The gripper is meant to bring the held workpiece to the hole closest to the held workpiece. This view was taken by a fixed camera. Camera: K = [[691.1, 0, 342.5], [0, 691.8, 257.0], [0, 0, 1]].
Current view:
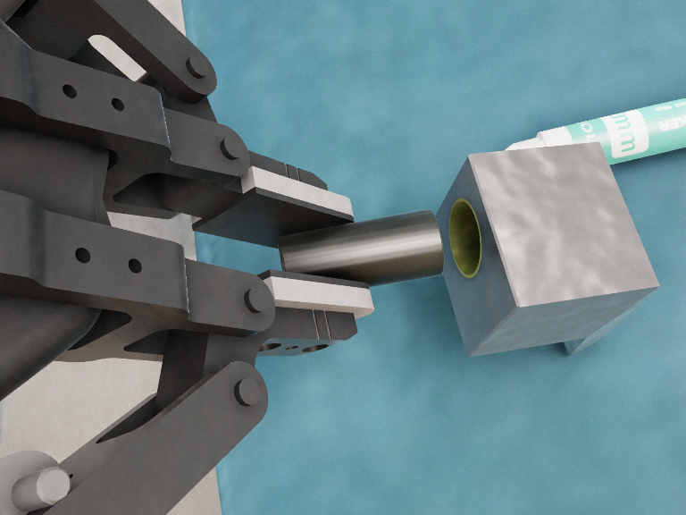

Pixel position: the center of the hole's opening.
(464, 238)

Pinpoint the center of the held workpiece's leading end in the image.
(434, 242)

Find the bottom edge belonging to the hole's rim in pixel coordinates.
(468, 275)

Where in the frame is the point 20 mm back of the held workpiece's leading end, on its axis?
(358, 255)

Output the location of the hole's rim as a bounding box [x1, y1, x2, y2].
[450, 201, 480, 275]

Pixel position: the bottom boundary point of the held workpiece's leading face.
(440, 275)

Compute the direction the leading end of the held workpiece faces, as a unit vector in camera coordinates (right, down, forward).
[0.98, -0.17, 0.10]

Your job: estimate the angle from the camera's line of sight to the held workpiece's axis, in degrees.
77

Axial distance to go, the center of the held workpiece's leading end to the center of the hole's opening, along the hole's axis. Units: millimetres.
7.8 mm

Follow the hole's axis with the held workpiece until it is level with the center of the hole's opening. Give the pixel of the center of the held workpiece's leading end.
(463, 238)

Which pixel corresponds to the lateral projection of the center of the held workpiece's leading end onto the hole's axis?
(435, 241)

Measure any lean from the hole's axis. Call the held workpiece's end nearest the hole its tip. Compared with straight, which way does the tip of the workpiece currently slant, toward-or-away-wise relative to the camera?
Toward the camera

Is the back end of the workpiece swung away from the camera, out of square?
Yes

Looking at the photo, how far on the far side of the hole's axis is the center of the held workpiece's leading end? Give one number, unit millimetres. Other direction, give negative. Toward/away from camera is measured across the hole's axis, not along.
0.9

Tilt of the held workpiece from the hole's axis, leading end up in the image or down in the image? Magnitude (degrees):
3° up

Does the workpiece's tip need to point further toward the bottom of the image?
Yes

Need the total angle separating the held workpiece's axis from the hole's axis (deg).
7
